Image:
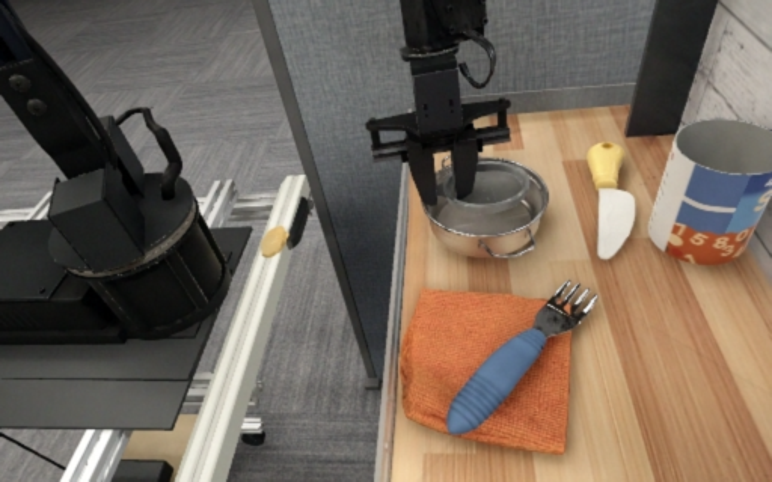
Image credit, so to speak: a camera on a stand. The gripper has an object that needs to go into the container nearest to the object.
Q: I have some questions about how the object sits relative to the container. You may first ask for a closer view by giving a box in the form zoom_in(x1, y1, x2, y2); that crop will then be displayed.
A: zoom_in(410, 90, 620, 300)
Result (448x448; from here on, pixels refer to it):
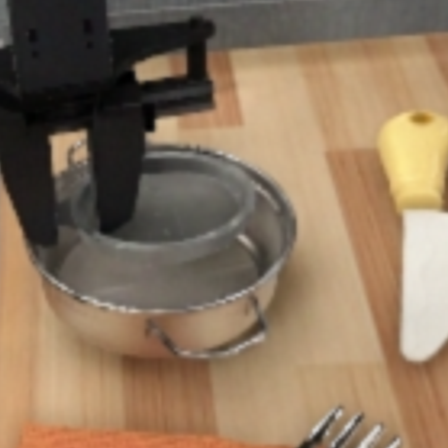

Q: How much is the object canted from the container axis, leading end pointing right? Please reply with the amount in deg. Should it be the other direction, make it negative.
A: 2.6

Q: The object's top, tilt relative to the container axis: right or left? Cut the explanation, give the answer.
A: left

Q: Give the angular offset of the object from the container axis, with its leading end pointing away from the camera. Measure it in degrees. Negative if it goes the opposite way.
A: -5.8

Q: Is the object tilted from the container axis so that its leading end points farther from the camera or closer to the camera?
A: closer

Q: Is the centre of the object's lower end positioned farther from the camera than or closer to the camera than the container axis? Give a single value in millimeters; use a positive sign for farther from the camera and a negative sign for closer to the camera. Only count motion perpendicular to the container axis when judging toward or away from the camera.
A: -5

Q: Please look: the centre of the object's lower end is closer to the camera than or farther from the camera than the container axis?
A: closer
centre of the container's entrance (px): x=156, y=220
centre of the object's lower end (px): x=162, y=216
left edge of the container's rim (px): x=29, y=223
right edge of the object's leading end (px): x=250, y=211
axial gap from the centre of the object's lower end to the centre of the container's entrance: 6 mm
